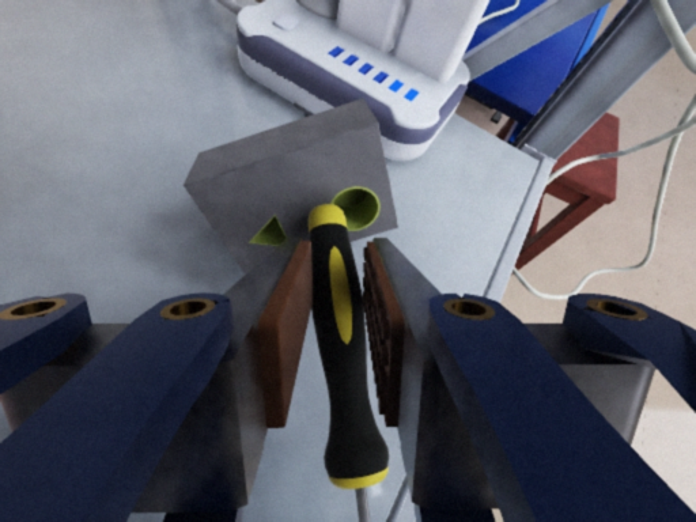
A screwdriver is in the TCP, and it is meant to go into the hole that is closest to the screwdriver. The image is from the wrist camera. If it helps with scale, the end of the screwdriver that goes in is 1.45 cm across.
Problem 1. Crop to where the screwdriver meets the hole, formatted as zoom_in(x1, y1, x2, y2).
zoom_in(180, 120, 400, 340)
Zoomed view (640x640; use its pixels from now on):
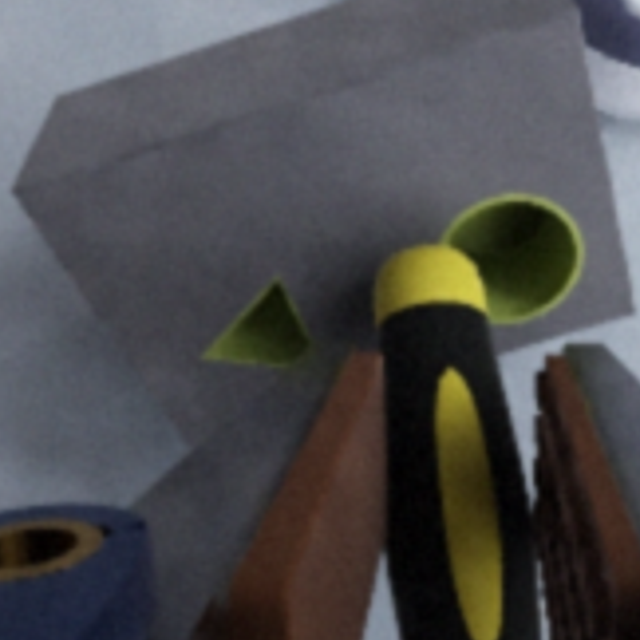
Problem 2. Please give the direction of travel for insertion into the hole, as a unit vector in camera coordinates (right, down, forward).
[-0.14, -0.65, 0.74]
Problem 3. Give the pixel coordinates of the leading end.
(424, 260)
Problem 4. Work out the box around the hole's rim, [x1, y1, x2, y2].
[442, 201, 576, 318]
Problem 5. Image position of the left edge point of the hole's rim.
(443, 278)
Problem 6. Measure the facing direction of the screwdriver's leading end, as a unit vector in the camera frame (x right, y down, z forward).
[-0.13, -0.93, 0.35]
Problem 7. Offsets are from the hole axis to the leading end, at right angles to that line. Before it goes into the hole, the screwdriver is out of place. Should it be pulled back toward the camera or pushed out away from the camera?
Pushed out
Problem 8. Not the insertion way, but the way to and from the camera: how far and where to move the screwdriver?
4.3 mm farther from the camera
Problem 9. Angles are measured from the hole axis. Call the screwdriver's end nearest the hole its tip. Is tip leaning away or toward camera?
toward
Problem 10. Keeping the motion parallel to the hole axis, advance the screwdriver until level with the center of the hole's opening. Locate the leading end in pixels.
(423, 253)
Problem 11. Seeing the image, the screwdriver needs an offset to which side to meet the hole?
The right
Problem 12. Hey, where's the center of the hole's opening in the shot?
(509, 262)
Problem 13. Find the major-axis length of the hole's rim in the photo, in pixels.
137 px
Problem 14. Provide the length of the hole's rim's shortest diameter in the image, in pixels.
115 px
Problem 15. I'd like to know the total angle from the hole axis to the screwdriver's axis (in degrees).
28 degrees
